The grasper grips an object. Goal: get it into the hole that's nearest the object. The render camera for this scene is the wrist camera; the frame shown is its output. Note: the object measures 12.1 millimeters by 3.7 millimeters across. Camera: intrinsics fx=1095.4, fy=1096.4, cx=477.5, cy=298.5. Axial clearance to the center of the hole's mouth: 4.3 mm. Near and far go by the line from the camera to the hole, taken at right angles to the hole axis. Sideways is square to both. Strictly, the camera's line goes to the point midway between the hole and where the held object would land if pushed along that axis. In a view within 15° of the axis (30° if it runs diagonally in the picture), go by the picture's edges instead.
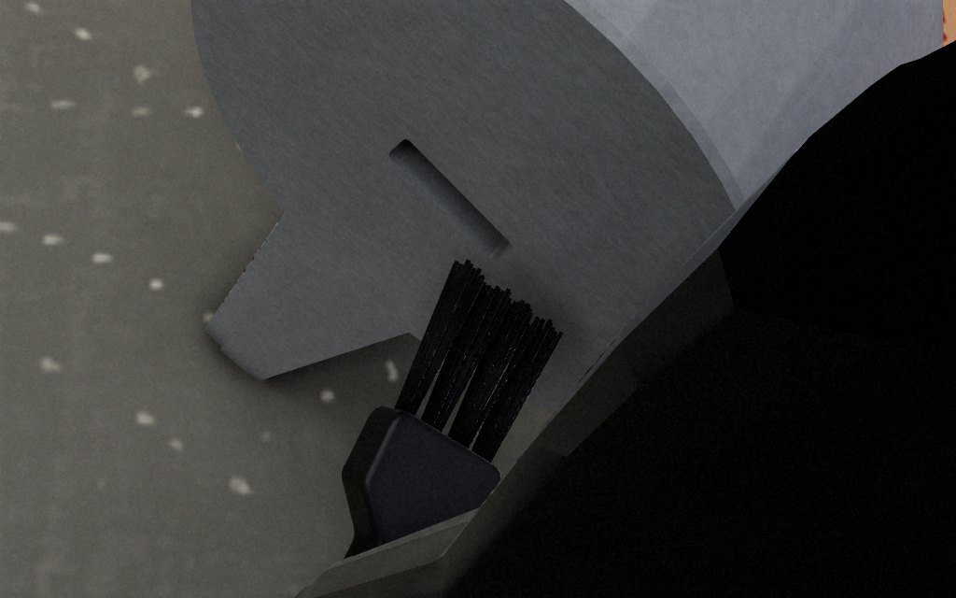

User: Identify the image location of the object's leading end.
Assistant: (512, 291)
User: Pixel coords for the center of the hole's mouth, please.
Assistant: (451, 201)
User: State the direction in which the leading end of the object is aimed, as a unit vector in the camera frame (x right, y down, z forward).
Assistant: [0.42, -0.87, 0.25]
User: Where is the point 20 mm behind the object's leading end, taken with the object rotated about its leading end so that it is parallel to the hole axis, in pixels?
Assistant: (356, 484)
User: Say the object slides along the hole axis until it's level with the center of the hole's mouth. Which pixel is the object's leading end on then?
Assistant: (542, 255)
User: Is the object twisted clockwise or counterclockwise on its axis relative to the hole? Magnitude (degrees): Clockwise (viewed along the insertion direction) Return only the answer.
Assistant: clockwise, 20.2°
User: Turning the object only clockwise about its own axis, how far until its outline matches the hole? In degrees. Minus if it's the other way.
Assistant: -20.2
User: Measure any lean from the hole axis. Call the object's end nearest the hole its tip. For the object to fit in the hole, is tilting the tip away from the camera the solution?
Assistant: Yes
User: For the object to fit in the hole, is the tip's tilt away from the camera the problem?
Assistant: No
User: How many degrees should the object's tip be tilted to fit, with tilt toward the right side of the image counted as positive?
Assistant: 13.4°
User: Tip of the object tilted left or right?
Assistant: Left
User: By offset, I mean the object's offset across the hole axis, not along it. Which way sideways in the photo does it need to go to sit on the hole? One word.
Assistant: left
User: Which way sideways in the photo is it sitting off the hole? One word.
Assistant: right
